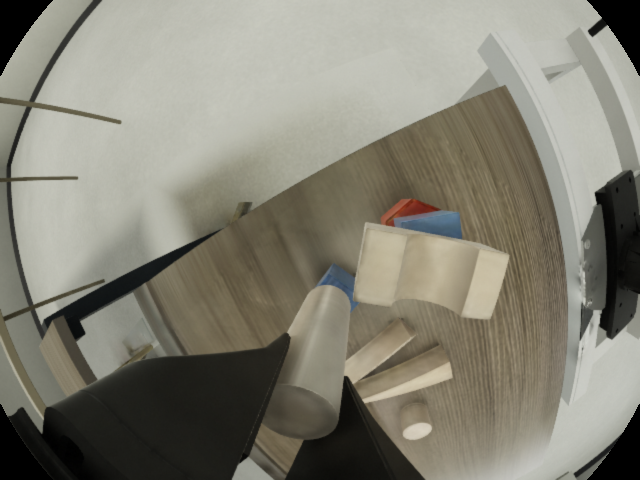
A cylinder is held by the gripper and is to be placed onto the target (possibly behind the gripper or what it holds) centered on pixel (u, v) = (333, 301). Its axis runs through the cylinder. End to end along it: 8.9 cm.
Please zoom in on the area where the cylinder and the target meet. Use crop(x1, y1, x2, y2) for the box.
crop(240, 220, 440, 420)
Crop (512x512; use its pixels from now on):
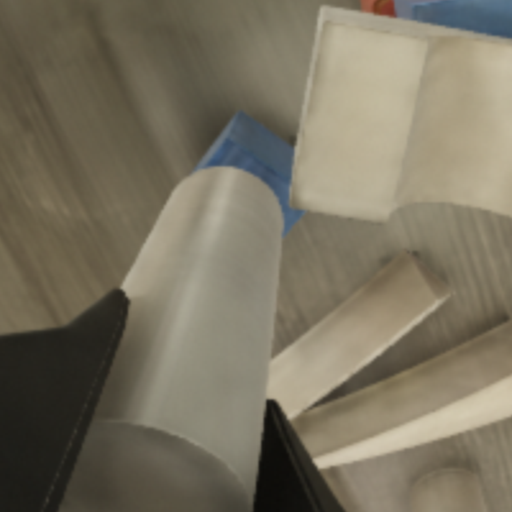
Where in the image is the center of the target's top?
x=240, y=208
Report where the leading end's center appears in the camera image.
x=224, y=221
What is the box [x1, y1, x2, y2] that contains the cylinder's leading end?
[166, 166, 283, 272]
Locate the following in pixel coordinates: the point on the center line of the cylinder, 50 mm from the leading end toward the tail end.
x=188, y=337
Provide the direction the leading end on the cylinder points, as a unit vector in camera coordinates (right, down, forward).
[0.15, -0.16, 0.98]
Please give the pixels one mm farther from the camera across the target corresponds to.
3.4
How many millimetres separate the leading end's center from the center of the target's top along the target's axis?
14 mm
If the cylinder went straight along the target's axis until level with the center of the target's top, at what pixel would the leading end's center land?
x=231, y=200
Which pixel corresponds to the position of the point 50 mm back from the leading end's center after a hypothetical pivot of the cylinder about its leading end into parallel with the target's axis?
x=185, y=334
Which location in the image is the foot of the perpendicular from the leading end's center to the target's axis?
x=234, y=230
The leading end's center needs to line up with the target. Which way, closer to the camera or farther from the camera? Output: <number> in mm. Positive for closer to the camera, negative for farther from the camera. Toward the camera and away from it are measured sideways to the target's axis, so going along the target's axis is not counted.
-2
